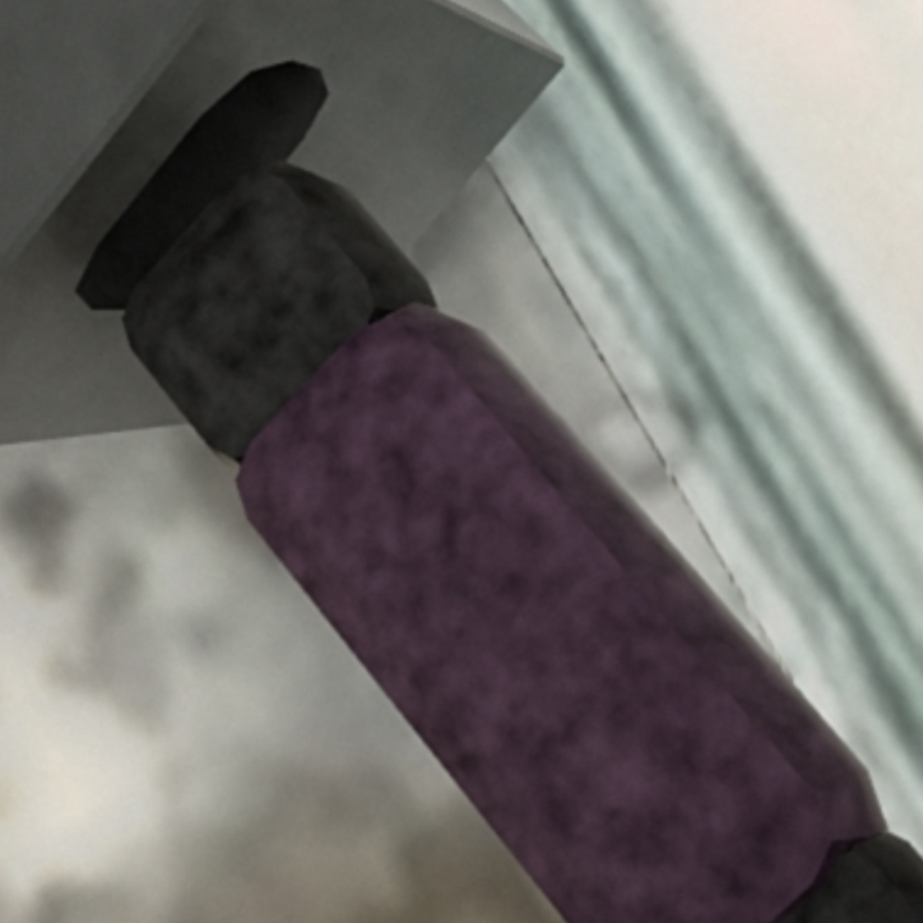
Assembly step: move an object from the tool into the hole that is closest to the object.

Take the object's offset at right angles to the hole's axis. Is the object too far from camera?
Yes
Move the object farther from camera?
No
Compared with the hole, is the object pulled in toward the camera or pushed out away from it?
Pushed out
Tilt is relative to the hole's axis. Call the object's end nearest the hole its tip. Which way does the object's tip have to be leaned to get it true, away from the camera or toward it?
Toward
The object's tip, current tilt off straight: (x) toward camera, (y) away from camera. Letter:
y
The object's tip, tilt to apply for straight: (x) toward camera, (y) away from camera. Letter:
x
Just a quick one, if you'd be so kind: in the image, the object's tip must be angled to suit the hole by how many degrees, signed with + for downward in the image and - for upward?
+6°
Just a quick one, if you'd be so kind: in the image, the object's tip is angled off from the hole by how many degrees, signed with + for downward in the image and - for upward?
-6°
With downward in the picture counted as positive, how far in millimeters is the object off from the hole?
+2 mm
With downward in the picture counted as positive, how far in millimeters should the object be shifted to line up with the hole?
-2 mm
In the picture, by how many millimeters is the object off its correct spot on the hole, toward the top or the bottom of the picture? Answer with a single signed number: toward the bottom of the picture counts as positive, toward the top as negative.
+2 mm
